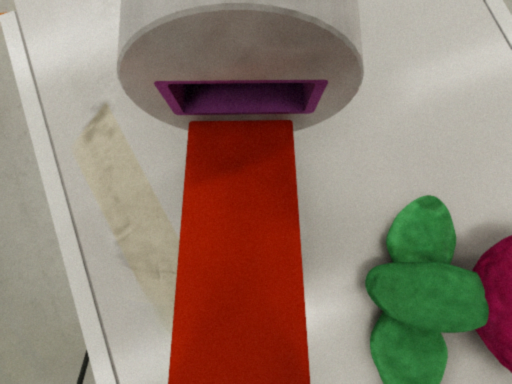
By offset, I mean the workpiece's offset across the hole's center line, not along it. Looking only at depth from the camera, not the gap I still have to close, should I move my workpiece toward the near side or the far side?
Toward the near side.
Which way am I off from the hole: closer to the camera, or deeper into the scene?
Deeper into the scene.
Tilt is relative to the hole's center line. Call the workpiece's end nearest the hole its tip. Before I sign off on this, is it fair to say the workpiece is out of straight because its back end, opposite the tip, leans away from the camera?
No
